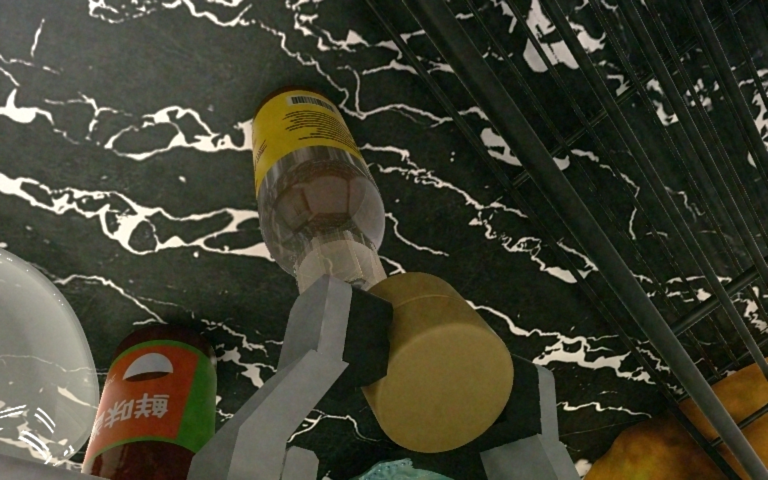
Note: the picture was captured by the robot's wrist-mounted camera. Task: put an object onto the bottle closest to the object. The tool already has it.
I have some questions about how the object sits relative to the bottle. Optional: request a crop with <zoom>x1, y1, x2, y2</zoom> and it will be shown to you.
<zoom>230, 210, 500, 480</zoom>
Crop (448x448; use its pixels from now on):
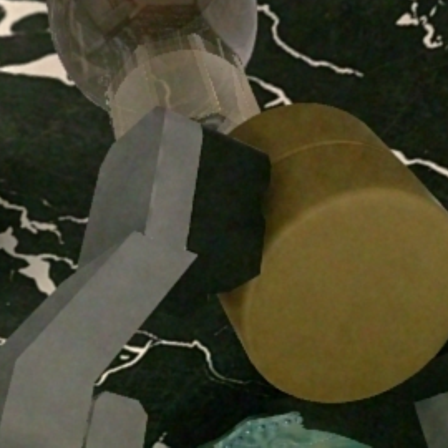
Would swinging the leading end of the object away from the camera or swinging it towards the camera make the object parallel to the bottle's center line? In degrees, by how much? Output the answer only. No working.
towards, 6.5°
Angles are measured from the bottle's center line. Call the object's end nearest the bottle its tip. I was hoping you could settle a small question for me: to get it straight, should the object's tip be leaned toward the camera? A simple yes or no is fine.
Yes
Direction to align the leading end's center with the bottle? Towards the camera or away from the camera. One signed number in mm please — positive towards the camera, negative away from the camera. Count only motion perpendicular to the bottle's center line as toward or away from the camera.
-0.3
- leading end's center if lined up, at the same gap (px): [214, 227]
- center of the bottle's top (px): [199, 172]
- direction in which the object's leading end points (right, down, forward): [-0.28, -0.33, 0.90]
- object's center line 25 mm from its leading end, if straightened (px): [340, 323]
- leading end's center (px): [290, 199]
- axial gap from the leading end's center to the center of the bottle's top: 13.7 mm
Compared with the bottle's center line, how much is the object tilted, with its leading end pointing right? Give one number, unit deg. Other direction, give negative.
-6.6
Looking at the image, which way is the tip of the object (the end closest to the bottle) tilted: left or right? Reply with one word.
left
